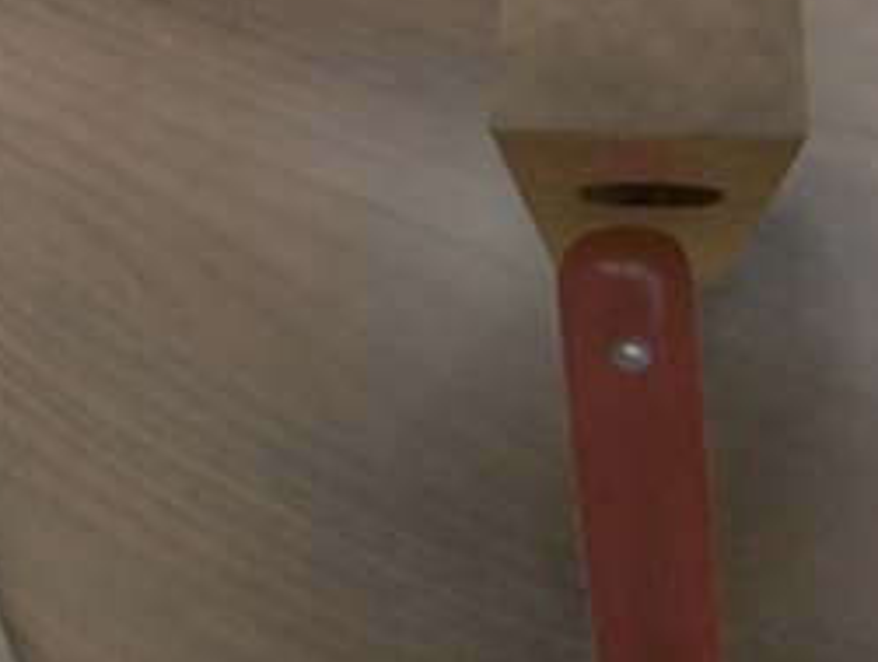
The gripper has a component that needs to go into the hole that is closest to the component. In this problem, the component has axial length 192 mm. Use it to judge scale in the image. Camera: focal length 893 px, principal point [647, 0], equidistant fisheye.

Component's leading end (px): [620, 226]
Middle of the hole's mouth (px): [651, 195]
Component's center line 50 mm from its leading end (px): [653, 616]
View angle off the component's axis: 79°
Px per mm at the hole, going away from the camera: 2.0
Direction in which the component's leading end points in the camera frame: [-0.08, -0.90, 0.43]
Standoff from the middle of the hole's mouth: 2.7 mm
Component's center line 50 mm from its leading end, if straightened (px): [609, 619]
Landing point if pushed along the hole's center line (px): [621, 206]
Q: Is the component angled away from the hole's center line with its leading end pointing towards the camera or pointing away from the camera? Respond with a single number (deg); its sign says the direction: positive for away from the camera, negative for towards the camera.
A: -1
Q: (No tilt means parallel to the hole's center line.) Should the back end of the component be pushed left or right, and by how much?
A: Left, 6°
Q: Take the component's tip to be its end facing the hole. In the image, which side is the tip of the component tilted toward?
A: Left
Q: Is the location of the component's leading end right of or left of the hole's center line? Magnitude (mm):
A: Left, 3.7 mm
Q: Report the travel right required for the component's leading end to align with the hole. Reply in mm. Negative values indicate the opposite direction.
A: 3.7
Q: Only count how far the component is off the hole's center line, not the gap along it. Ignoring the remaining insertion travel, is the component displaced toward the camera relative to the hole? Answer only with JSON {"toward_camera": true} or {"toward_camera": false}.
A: {"toward_camera": false}
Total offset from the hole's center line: 6.9 mm
